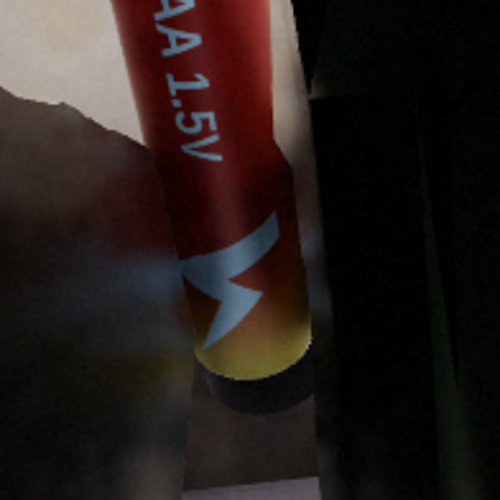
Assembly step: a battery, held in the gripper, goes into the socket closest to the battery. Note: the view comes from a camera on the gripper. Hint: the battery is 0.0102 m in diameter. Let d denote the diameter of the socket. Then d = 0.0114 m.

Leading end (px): (252, 336)
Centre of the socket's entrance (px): (268, 358)
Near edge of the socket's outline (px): (289, 408)
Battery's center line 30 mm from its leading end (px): (198, 29)
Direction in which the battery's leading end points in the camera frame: [0.11, 0.72, 0.68]
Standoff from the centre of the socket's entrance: 5.7 mm
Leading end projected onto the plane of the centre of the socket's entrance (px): (269, 375)
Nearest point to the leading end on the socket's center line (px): (252, 319)
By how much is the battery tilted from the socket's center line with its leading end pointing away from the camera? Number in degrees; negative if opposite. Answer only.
-2
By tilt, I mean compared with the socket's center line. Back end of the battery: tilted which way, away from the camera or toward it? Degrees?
Away from the camera, 2°
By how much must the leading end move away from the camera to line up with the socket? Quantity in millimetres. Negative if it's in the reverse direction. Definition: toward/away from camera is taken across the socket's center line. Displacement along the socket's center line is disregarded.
1.7
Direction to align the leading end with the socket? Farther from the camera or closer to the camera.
Farther
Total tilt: 9°
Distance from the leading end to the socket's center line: 1.8 mm
